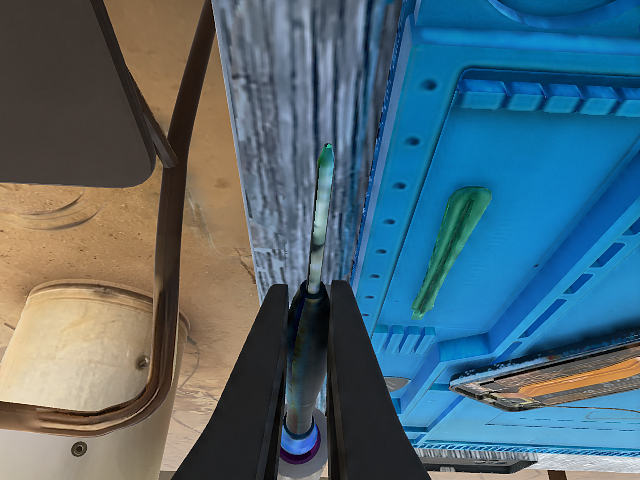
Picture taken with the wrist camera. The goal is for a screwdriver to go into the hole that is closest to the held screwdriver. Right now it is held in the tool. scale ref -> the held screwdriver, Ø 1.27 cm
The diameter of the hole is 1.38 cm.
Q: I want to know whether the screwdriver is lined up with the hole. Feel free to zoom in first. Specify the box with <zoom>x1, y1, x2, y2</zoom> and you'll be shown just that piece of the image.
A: <zoom>220, 360, 340, 480</zoom>
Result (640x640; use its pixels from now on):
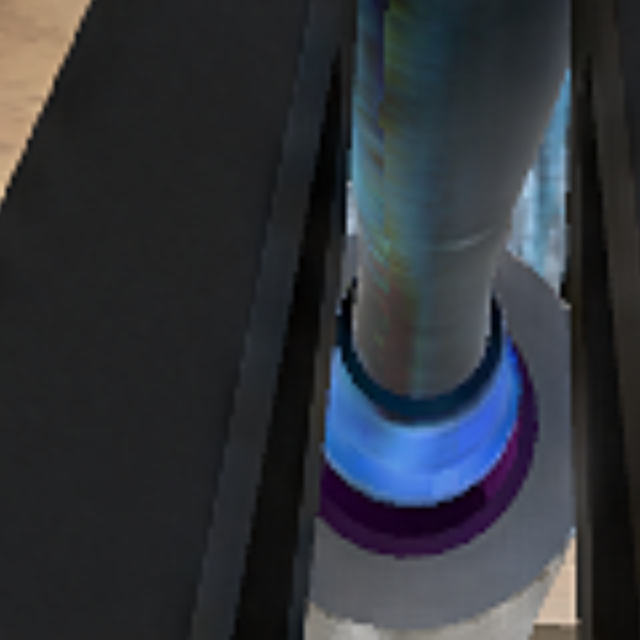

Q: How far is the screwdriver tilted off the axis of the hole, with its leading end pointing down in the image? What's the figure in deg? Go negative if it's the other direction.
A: 5.9

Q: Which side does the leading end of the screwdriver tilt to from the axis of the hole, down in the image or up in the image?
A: Down

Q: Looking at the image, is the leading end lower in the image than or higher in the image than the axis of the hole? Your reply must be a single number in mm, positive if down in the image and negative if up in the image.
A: 0.3

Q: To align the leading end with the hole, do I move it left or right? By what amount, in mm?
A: Right, 0.1 mm
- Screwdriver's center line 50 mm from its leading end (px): (450,47)
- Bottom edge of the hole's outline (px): (408,538)
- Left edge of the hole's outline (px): (301,417)
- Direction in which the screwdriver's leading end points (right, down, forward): [-0.07, 0.64, 0.77]

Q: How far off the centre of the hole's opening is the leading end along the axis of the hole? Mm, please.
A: Can't tell exactly from nearly end-on: probably 5 to 23 mm. A look from the side would help.
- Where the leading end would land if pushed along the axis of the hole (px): (410,423)
